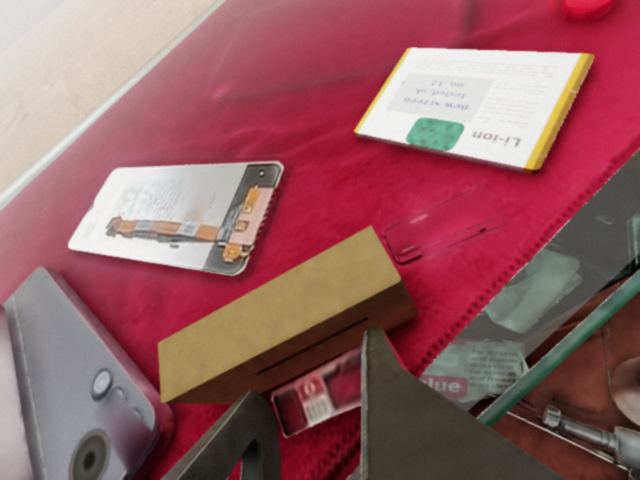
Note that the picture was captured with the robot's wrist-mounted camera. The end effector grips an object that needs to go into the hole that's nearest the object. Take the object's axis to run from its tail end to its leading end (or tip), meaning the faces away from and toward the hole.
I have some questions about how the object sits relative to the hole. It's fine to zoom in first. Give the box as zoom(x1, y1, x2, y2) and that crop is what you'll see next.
zoom(180, 230, 420, 470)
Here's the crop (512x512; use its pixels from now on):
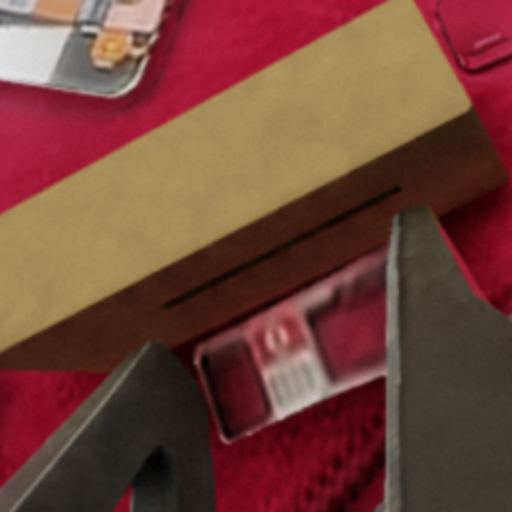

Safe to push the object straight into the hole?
No. Tilt the object's tail end 4 degrees left and 10 degrees towards the camera, pivoting on its leading end. Twist it 11 degrees clockwise, as seen from its tail end. Then push it straight in.

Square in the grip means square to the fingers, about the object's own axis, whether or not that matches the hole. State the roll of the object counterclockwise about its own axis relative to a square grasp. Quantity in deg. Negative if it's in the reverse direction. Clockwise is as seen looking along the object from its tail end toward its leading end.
10
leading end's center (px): [294, 290]
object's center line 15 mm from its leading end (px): [335, 391]
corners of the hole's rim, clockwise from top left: [155, 308], [398, 185], [403, 190], [166, 309]
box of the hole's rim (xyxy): [155, 185, 403, 309]
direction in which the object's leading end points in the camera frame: [-0.40, -0.83, 0.39]
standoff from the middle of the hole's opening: 6.6 mm
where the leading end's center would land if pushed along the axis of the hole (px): [280, 249]
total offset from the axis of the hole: 0.5 mm
